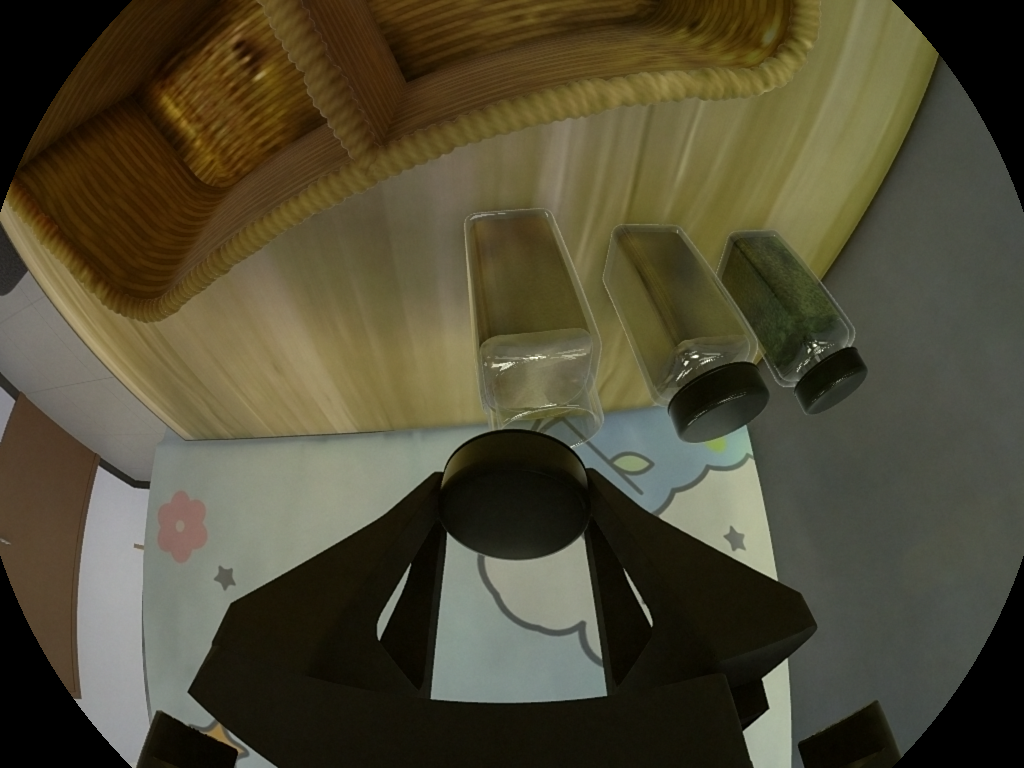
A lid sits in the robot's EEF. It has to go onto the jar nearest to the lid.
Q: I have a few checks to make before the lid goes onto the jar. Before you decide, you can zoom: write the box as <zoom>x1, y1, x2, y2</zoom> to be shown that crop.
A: <zoom>310, 230, 660, 580</zoom>
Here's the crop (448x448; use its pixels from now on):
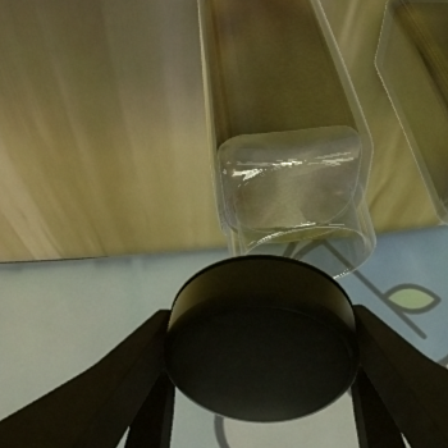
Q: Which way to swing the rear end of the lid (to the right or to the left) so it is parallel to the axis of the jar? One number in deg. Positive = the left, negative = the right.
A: -6
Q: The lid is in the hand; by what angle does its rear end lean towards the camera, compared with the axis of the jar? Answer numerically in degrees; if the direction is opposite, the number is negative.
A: 29
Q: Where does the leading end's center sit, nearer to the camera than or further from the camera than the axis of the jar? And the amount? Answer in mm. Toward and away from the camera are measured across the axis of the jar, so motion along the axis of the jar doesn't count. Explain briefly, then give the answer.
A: Leading end at (262, 328), jar at (305, 261)
Gap along the axis ≈ 16.1 mm
Pushed straight on, it lands at (253, 267)
Its miss has a component of 3.9 px nearer to the camera
Scale that way ≈ 1.68 px/mm
Offset = 3.9 / 1.68 = 2.3 mm
Answer: Nearer, 2.3 mm
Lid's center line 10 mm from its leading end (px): (261, 360)
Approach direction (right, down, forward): [-0.13, -0.82, 0.55]
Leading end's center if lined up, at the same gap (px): (317, 321)
